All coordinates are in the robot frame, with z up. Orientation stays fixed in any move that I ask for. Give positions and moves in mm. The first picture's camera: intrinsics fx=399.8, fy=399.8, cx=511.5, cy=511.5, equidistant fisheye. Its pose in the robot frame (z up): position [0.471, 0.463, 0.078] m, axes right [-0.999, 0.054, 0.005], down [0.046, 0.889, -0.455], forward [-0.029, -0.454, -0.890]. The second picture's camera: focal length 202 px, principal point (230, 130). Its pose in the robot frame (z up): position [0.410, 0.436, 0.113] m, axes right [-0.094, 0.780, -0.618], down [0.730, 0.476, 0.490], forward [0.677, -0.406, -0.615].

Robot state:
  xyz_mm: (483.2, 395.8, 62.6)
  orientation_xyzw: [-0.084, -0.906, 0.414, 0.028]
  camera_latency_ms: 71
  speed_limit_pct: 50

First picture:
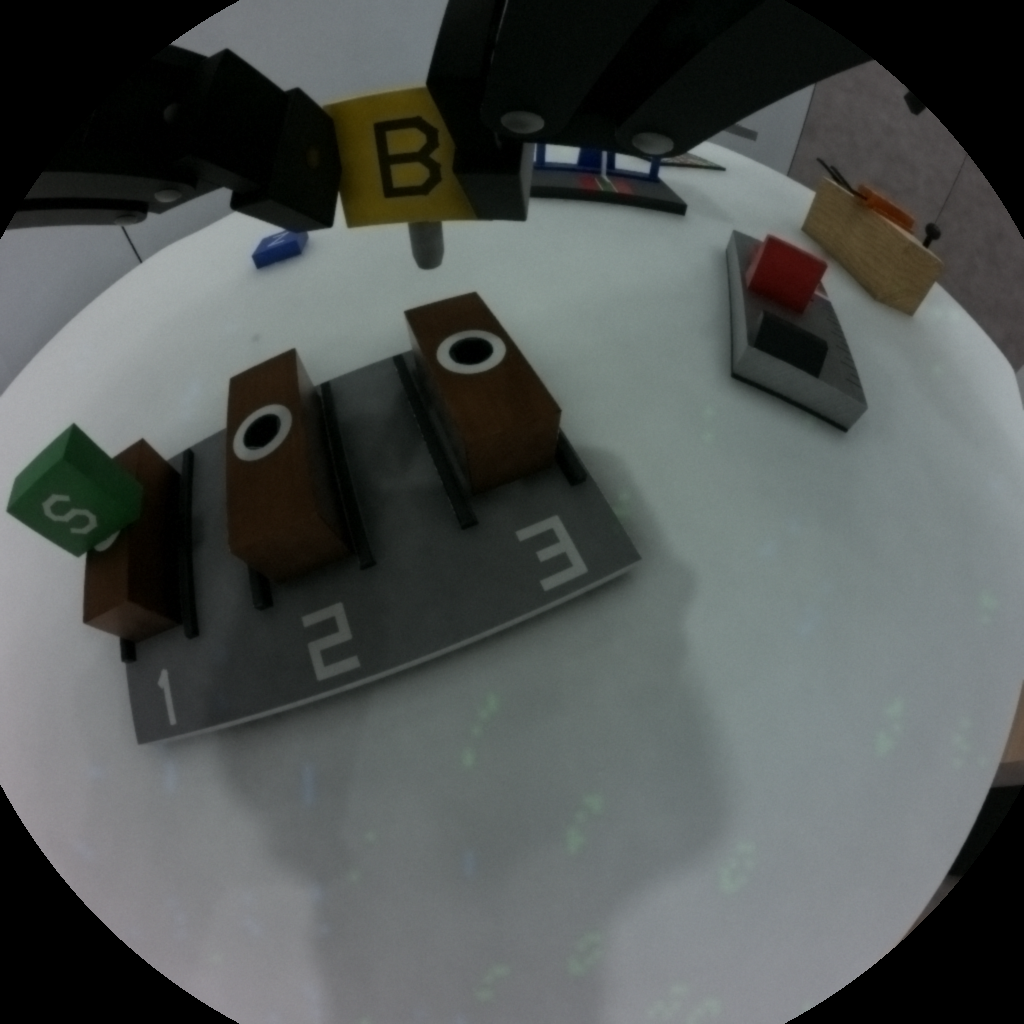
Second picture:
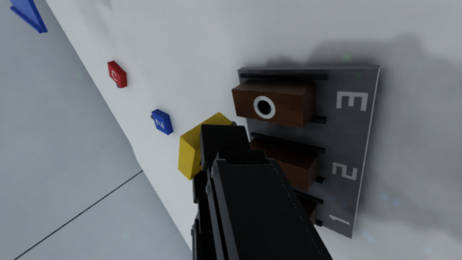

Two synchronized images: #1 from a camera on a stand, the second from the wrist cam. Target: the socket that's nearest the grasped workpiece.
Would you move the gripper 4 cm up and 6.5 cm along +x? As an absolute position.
(548.2, 395.8, 102.6)
